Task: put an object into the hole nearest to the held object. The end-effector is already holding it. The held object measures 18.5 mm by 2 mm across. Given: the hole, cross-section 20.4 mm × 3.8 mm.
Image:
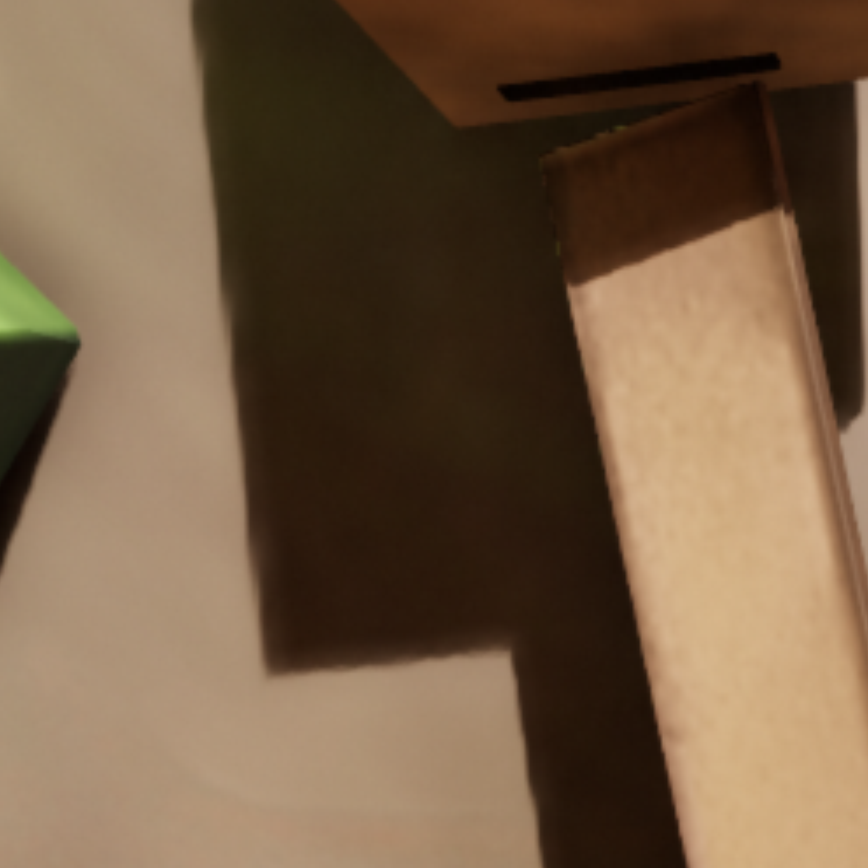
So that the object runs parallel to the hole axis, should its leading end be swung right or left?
Right
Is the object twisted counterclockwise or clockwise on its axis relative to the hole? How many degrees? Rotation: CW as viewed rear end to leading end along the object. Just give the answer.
Counterclockwise, 19.8°
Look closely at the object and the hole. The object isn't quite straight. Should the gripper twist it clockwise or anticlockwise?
clockwise
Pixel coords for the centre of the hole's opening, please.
(640, 77)
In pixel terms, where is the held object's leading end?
(650, 120)
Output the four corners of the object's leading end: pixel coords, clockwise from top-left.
(536, 154), (754, 78), (768, 84), (551, 160)
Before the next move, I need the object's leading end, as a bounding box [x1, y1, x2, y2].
[536, 78, 768, 160]
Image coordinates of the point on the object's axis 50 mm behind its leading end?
(791, 797)
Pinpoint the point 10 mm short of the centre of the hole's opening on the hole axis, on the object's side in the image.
(657, 216)
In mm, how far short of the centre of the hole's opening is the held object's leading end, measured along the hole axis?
3.1 mm
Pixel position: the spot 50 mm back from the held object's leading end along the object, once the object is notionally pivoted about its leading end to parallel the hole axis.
(732, 806)
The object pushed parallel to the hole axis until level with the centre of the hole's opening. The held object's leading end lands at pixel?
(645, 77)
